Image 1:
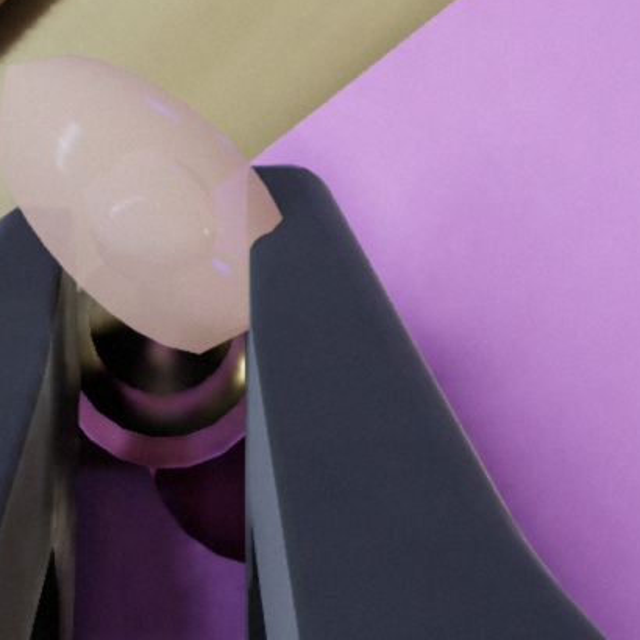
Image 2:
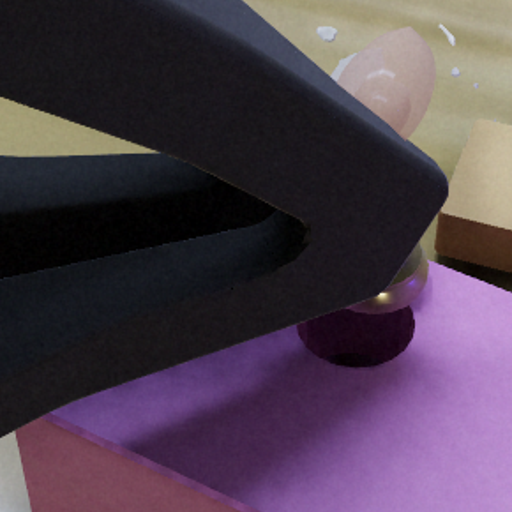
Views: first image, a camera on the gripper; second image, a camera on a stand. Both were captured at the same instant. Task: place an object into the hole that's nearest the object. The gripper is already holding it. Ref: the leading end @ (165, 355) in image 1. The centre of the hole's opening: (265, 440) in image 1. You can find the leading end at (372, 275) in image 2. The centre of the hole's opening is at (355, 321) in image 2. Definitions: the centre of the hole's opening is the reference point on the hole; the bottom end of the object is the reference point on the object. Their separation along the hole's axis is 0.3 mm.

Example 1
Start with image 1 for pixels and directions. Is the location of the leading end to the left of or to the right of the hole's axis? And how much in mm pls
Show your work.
Leading end at (165, 355), hole at (265, 440)
Gap along the axis ≈ 0.3 mm
Pushed straight in, it lands at (165, 356)
Its miss has a component of 97.0 px to the left
Scale that way ≈ 19.99 px/mm
Offset = 97.0 / 19.99 = 4.9 mm
Answer: 4.9 mm left
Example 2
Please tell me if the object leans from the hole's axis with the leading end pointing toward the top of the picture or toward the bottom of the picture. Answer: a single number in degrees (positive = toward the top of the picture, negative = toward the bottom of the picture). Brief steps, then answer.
Leading end at (165, 355)
20 mm back along its center line: (153, 234)
If it were straight, that would be at (152, 225)
The difference has a component of 8.8 px toward the bottom of the picture
At about 22.65 px/mm, that's 8.8 / 22.65 = 0.4 mm
Its top leans asin(0.4 / 20) = 1° that way, so its leading end points toward the top of the picture
Answer: +1
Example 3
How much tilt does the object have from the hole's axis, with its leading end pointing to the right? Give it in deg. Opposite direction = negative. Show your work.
Leading end at (165, 355)
20 mm back along its center line: (153, 234)
If it were straight, that would be at (152, 225)
The difference has a component of 0.4 px to the right
At about 23.13 px/mm, that's 0.4 / 23.13 = 0.0 mm
Its top leans asin(0.0 / 20) = 0° that way
Answer: 0
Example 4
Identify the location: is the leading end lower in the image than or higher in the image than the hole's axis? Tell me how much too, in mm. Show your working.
Leading end at (165, 355), hole at (265, 440)
Gap along the axis ≈ 0.3 mm
Pushed straight in, it lands at (165, 356)
Its miss has a component of 85.2 px toward the top of the picture
Scale that way ≈ 20.34 px/mm
Offset = 85.2 / 20.34 = 4.2 mm
Answer: 4.2 mm higher
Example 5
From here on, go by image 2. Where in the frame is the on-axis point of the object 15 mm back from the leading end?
(378, 166)
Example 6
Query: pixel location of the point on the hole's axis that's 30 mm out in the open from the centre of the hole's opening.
(370, 83)
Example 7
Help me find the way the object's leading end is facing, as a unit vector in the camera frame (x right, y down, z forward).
[-0.02, 0.68, 0.73]
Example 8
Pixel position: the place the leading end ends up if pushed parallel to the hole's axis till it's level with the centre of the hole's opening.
(372, 277)
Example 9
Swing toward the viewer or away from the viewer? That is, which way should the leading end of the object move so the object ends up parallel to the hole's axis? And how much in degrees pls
1° toward
